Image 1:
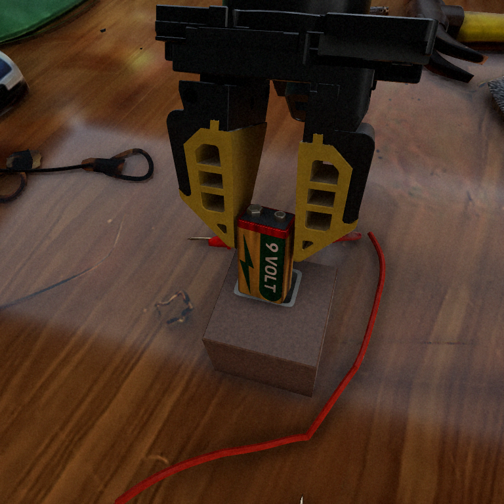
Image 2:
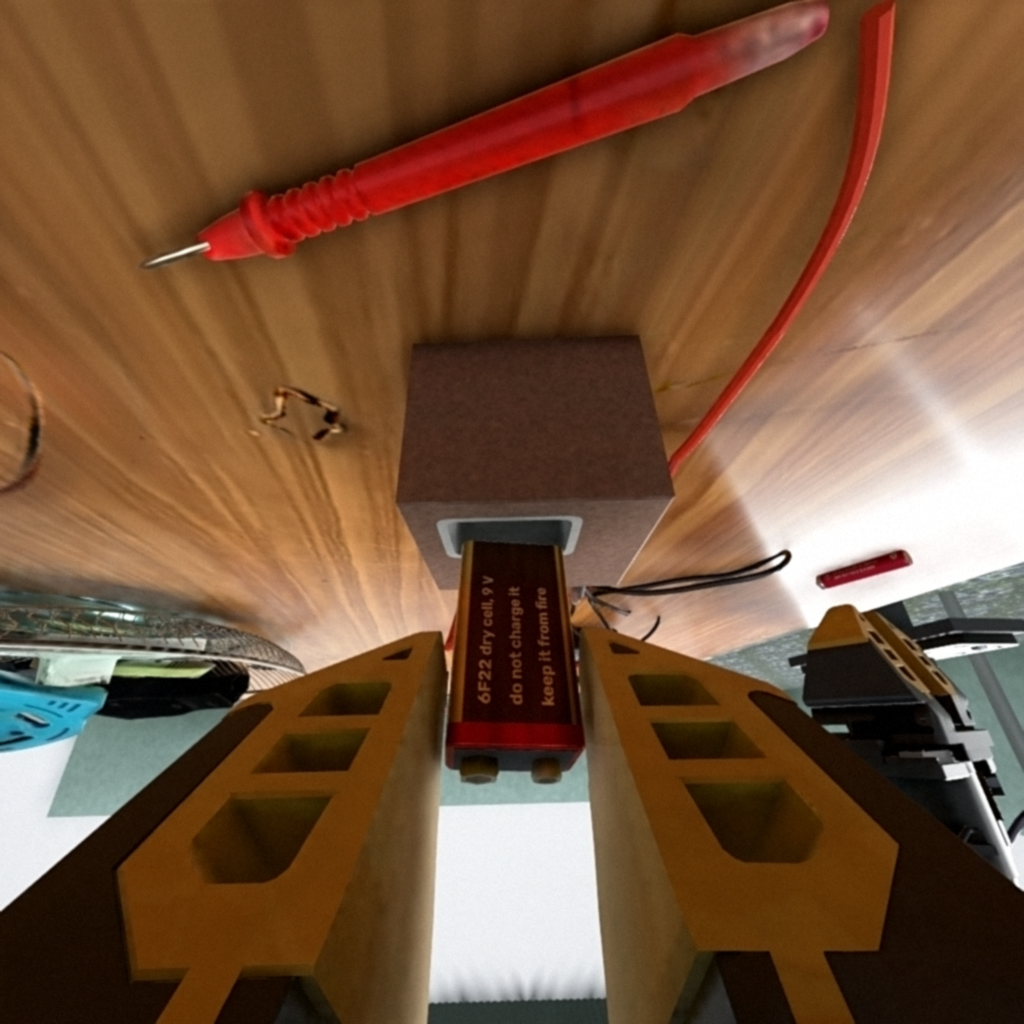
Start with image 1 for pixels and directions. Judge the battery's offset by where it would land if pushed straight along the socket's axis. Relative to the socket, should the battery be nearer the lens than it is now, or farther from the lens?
Farther

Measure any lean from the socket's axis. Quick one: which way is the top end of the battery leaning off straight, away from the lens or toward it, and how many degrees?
Away from the lens, 16°

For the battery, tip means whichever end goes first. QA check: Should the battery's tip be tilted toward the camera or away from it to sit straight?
The tip should be tilted 16° away from the camera.

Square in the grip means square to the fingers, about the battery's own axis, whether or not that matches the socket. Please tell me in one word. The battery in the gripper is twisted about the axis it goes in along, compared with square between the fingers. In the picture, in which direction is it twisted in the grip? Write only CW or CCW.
CW

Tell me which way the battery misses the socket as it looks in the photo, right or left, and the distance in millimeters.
Left, 2.1 millimeters

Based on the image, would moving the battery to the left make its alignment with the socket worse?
Yes

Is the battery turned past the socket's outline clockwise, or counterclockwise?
clockwise

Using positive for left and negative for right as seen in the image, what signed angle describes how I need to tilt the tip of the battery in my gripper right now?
-5°

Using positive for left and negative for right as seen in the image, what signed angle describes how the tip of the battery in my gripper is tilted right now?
5°
